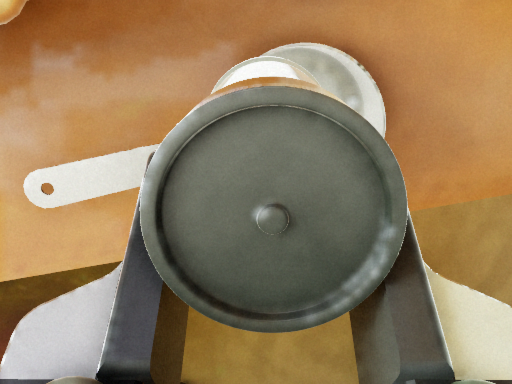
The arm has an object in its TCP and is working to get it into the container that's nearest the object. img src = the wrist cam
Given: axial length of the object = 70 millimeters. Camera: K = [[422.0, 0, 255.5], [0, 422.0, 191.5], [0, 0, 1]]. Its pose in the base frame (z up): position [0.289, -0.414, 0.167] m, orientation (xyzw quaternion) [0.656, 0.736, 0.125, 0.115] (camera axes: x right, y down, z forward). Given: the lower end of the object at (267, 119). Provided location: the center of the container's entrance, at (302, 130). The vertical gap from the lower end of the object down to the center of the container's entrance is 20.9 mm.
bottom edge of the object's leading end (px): (266, 176)
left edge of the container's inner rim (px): (221, 130)
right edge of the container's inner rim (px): (383, 130)
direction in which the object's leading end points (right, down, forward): [0.02, -0.34, 0.94]
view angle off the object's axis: 10 deg
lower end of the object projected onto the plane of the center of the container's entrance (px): (266, 108)
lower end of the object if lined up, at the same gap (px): (309, 145)
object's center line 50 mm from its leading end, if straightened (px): (273, 172)
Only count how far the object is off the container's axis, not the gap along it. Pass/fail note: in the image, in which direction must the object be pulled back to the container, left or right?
Right
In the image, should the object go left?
No
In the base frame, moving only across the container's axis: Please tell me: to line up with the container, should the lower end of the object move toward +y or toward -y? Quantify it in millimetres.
+y, 12.6 mm
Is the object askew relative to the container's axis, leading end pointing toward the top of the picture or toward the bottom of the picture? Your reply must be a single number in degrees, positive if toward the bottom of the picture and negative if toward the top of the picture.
0
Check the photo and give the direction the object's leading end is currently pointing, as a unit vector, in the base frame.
[0.00, 0.01, -1.00]
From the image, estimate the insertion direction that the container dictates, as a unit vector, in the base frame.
[0.00, 0.00, -1.00]
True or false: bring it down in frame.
True
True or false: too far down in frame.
False
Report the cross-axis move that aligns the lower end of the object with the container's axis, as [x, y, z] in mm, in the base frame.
[6.0, 12.6, 0.0]
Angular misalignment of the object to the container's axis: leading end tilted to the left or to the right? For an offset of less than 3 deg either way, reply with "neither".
neither
